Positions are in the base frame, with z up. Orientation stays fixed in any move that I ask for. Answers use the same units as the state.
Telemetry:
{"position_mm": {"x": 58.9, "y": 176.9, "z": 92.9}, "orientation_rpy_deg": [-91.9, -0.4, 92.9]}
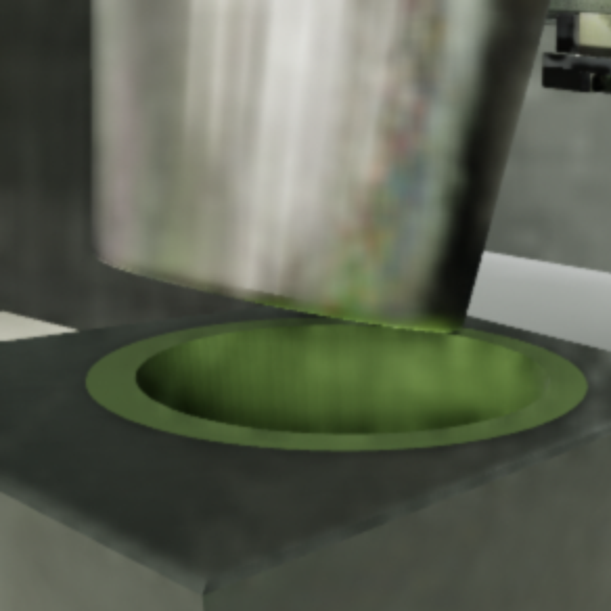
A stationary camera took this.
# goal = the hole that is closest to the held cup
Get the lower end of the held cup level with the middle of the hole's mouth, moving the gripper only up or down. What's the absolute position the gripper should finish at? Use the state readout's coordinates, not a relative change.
{"x": 58.9, "y": 176.9, "z": 85.5}
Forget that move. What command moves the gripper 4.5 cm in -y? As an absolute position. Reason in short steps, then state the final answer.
Now at {"x": 58.9, "y": 176.9, "z": 92.9}
Move by {"x": 0.0, "y": -45.0, "z": 0.0}
x: 58.9 + 0.0 = 58.9
y: 176.9 - 45.0 = 131.9
z: 92.9 + 0.0 = 92.9
So: {"x": 58.9, "y": 131.9, "z": 92.9}
